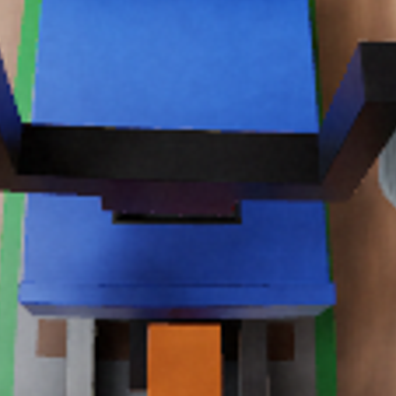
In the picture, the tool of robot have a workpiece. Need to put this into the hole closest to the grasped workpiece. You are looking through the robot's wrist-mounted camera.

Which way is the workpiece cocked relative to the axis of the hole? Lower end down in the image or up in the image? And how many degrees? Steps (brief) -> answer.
Lower end at (167, 194)
30 mm back along its center line: (172, 113)
If it were straight, that would be at (174, 128)
The difference has a component of 14.2 px up in the image
At about 7.51 px/mm, that's 14.2 / 7.51 = 1.9 mm
Its top leans asin(1.9 / 30) = 4° that way, so its lower end points down in the image
Final answer: 4 deg down
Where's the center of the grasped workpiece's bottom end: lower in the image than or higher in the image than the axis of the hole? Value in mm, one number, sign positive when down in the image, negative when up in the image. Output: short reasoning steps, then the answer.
Lower end at (167, 194), hole at (176, 193)
Gap along the axis ≈ 22.2 mm
Pushed straight in, it lands at (163, 227)
Its miss has a component of 34.4 px down in the image
Scale that way ≈ 5.18 px/mm
Offset = 34.4 / 5.18 = 6.6 mm
Final answer: 6.6
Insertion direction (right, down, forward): [-0.09, 0.47, 0.88]
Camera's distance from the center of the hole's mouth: 15.2 cm
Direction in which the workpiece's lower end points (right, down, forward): [-0.08, 0.52, 0.85]
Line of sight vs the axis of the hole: 16 deg
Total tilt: 4 deg
